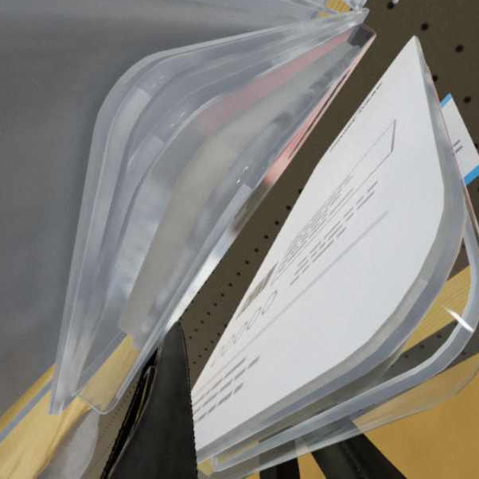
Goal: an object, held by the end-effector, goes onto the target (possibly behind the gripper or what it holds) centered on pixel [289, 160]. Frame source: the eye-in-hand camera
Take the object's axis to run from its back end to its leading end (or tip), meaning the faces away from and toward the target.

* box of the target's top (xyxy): [101, 31, 379, 427]
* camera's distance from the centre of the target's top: 12.9 cm
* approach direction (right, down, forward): [-0.82, -0.57, 0.06]
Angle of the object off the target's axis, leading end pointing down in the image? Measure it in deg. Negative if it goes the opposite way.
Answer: 0
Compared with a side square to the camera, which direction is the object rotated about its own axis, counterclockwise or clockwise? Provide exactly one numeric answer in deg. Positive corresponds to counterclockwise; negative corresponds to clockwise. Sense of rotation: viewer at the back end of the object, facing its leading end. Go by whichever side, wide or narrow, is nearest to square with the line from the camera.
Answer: +28
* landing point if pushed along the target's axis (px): [296, 149]
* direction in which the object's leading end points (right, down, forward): [-0.82, -0.57, 0.07]
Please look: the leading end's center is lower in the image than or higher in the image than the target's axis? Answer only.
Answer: higher
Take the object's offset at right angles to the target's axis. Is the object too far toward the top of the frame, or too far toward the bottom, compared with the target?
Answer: Too far toward the top
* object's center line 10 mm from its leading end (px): [349, 185]
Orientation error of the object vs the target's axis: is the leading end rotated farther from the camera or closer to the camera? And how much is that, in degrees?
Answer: farther, 1°
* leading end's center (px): [329, 172]
